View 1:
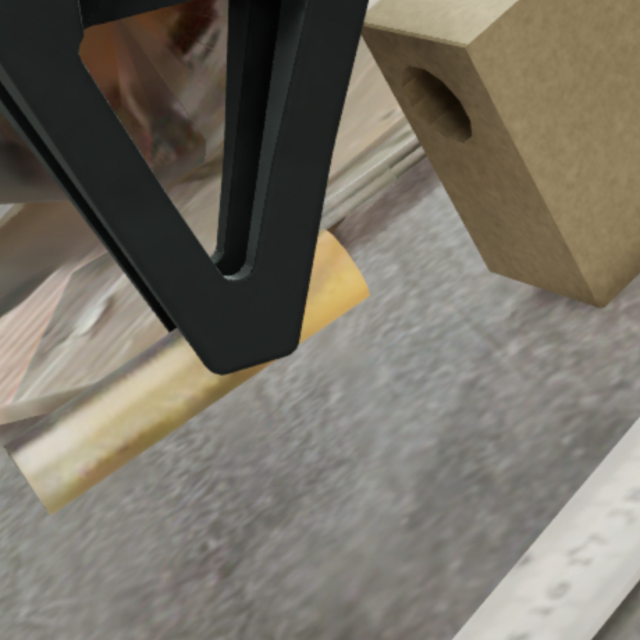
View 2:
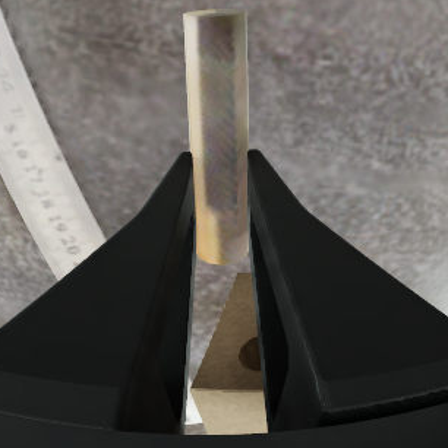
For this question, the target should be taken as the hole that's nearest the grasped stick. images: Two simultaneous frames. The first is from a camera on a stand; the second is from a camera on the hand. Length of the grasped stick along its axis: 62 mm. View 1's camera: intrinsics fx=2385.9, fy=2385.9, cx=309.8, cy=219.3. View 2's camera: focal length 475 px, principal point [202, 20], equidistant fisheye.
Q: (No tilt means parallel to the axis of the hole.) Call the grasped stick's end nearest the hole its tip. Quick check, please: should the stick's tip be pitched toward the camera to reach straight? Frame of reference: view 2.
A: Yes

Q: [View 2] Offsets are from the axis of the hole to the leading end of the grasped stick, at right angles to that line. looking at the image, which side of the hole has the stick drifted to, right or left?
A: left

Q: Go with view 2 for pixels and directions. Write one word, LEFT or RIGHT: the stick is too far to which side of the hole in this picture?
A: LEFT

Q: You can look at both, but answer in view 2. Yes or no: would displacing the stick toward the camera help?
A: Yes

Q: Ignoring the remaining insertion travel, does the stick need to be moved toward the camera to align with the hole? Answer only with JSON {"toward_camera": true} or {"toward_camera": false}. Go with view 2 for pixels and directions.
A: {"toward_camera": true}

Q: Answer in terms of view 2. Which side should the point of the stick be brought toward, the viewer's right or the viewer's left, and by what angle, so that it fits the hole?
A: The viewer's right, 10°

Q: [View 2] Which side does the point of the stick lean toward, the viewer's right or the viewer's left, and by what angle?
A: The viewer's left, 10°

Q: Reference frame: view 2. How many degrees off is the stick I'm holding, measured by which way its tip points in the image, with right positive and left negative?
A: -10°
